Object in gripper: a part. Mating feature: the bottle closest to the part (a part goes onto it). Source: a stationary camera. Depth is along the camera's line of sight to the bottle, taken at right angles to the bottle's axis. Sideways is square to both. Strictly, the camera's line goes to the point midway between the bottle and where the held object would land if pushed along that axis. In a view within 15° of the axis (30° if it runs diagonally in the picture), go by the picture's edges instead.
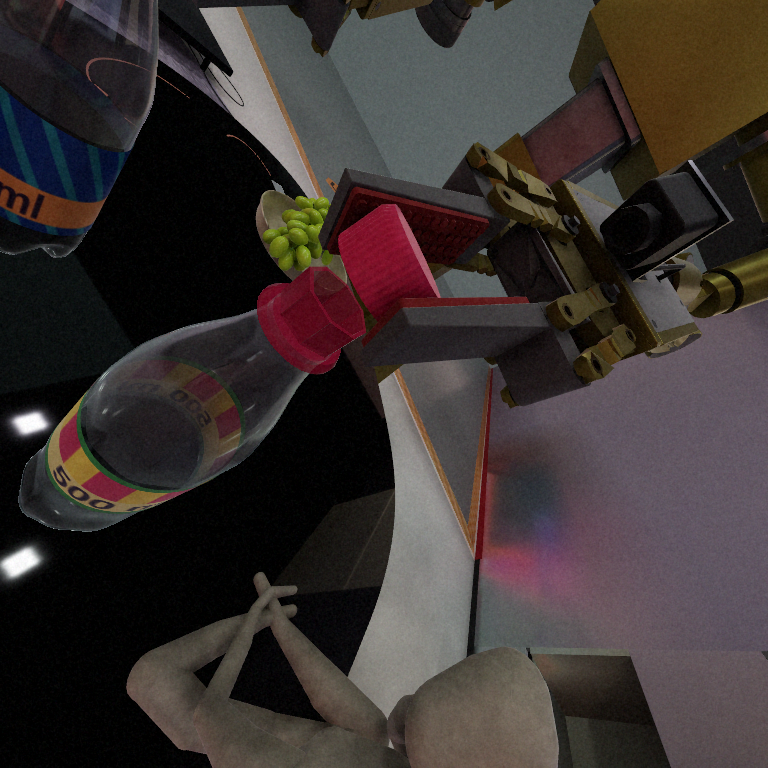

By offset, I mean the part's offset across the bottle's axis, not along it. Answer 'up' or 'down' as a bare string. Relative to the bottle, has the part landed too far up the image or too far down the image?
down
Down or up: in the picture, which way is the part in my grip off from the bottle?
down
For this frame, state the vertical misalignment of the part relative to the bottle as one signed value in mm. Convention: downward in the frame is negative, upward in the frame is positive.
-1 mm
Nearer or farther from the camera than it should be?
farther
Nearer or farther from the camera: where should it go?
nearer
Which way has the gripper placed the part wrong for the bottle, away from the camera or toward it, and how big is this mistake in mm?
Away from the camera, 2 mm.
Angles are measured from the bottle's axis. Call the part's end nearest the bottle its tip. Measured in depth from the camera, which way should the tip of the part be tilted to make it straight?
Away from the camera
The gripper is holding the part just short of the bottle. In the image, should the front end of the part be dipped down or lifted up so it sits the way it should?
down
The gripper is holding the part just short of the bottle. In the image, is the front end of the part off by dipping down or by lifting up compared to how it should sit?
up
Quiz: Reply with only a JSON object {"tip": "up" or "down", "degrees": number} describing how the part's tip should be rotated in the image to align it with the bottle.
{"tip": "down", "degrees": 4}
